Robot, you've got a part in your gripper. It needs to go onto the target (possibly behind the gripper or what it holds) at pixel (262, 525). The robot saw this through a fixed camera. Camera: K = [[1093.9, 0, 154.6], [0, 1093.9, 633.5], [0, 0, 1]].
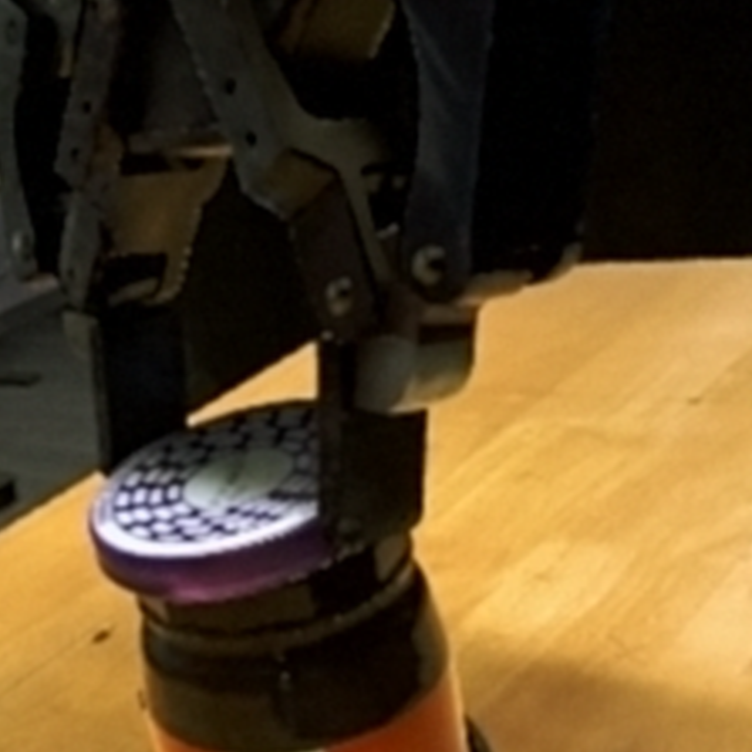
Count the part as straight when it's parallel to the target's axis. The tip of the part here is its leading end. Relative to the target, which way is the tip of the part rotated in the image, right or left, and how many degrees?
Right, 4 degrees

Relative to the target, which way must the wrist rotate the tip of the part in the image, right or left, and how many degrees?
Left, 4 degrees
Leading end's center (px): (247, 508)
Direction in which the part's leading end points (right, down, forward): [0.31, 0.79, 0.52]
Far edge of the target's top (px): (250, 473)
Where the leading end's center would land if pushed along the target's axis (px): (252, 532)
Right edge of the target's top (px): (403, 493)

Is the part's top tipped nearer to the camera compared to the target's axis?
Yes

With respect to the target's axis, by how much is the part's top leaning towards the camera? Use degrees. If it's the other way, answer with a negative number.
3
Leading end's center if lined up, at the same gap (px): (257, 501)
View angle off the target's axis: 65°
